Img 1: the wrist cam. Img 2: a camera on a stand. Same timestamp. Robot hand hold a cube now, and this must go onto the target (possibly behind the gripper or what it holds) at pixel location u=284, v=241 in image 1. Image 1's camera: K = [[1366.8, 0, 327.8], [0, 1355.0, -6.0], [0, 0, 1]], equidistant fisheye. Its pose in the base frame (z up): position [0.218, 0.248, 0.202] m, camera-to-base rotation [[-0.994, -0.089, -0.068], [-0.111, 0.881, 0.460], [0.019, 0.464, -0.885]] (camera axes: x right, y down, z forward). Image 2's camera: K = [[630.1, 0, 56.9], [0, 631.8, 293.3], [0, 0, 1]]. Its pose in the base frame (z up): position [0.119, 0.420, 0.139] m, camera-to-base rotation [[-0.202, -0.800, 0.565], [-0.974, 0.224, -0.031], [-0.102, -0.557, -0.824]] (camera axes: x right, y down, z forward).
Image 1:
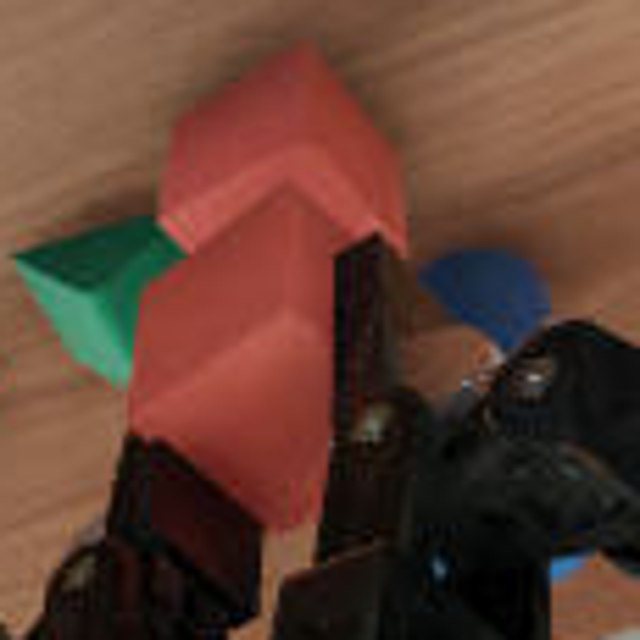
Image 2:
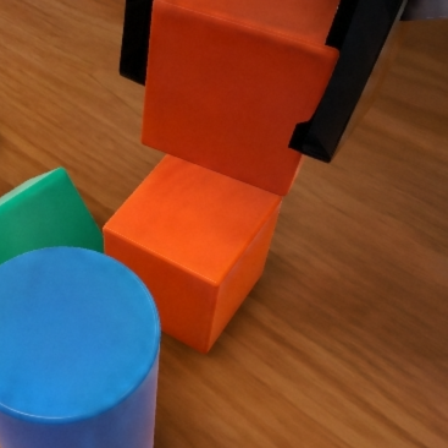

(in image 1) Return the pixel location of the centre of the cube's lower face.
(283, 294)
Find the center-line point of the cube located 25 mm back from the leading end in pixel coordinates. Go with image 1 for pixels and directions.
(288, 410)
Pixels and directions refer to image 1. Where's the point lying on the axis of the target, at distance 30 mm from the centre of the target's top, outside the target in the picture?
(282, 370)
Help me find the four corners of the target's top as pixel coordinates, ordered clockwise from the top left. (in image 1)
(153, 223), (305, 134), (413, 258), (265, 337)
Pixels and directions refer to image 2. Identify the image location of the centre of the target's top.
(193, 210)
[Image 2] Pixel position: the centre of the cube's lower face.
(239, 122)
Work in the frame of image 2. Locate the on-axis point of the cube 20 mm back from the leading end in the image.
(263, 29)
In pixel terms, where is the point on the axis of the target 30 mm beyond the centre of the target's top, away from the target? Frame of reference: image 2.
(205, 101)
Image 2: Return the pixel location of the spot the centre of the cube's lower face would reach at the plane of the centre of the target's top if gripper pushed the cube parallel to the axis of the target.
(225, 200)
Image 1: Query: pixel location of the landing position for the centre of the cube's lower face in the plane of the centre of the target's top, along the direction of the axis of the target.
(284, 202)
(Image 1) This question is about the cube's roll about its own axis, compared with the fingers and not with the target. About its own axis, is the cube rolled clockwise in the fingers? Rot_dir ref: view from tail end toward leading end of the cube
No
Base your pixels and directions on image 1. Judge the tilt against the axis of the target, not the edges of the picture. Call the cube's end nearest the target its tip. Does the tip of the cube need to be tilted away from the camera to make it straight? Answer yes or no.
no
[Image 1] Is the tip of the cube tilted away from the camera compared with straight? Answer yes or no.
yes
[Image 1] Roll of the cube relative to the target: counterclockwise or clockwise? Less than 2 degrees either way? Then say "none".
Counterclockwise
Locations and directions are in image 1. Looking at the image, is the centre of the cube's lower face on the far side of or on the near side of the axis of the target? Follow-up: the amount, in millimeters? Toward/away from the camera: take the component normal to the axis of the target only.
Near side, 7.9 mm
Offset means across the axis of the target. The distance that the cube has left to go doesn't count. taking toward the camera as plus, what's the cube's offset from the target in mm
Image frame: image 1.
+7.9 mm
